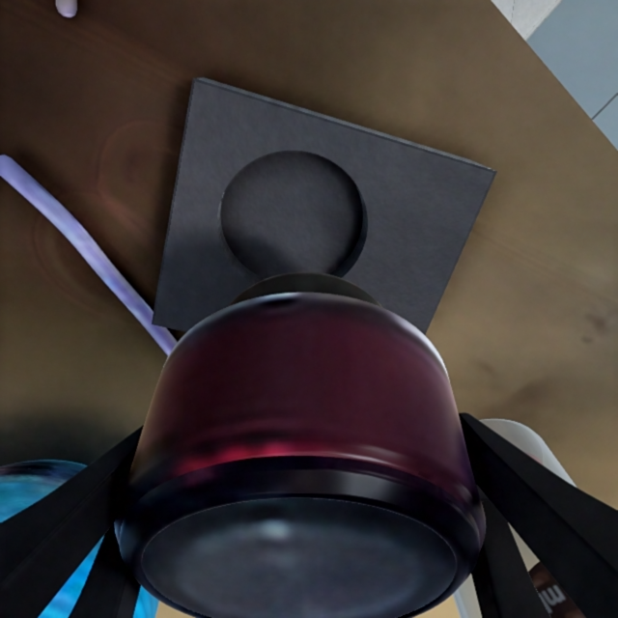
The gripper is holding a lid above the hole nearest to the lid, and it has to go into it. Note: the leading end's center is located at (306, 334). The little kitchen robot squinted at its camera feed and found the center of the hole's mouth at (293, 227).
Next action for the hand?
Tilt the lid's rear end 5° to the right and 13° nearer to the camera, pivoting on its leading end. Move the lid 20 mm nearer to the camera. Then guide it straight in.
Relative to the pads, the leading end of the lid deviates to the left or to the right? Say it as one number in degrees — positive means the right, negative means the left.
1
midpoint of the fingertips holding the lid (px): (305, 438)
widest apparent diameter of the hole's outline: 151 px
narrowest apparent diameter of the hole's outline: 144 px
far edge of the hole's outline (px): (300, 295)
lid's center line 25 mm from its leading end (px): (304, 403)
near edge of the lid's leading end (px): (297, 267)
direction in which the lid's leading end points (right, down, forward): [0.01, -0.64, 0.77]
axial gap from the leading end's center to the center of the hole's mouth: 38 mm
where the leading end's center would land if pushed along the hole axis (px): (300, 283)
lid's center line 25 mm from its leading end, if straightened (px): (312, 385)
